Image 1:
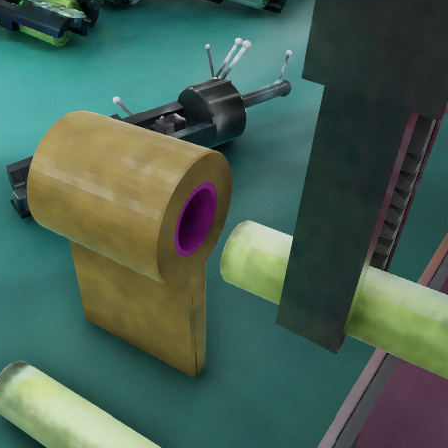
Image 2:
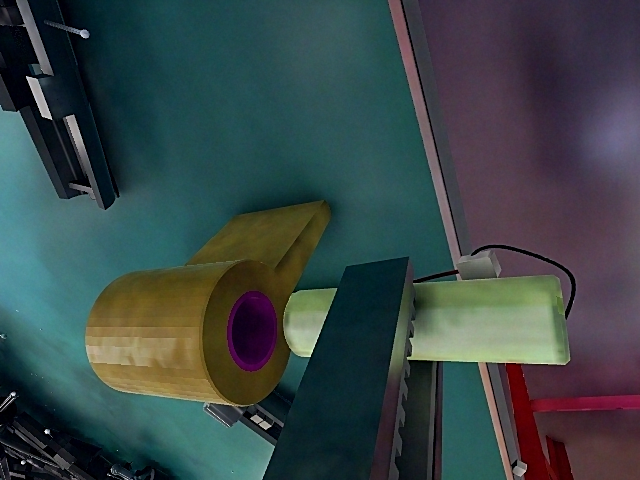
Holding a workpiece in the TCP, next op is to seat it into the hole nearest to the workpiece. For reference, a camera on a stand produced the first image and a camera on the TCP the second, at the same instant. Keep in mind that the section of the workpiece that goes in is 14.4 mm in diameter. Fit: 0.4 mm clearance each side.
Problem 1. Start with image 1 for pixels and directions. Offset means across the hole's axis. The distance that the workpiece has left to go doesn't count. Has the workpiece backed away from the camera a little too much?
Yes
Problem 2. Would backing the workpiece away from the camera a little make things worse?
Yes
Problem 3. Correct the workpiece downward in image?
No
